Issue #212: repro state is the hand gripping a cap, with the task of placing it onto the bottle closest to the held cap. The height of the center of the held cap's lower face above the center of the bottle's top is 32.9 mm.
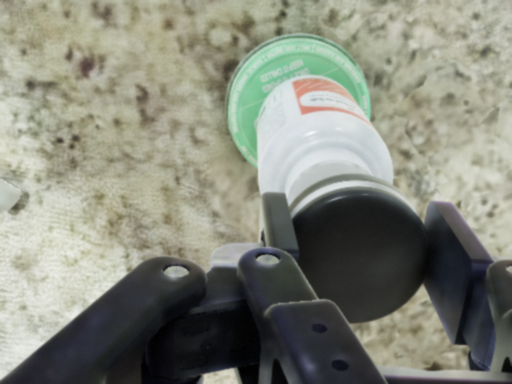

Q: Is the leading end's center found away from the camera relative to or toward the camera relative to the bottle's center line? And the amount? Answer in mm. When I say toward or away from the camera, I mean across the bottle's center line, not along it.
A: toward, 3 mm
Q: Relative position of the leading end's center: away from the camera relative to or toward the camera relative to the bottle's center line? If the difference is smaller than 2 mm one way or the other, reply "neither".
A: toward
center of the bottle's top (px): (333, 204)
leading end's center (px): (348, 238)
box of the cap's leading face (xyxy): [278, 172, 418, 297]
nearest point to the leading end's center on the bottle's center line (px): (348, 247)
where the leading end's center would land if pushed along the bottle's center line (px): (333, 195)
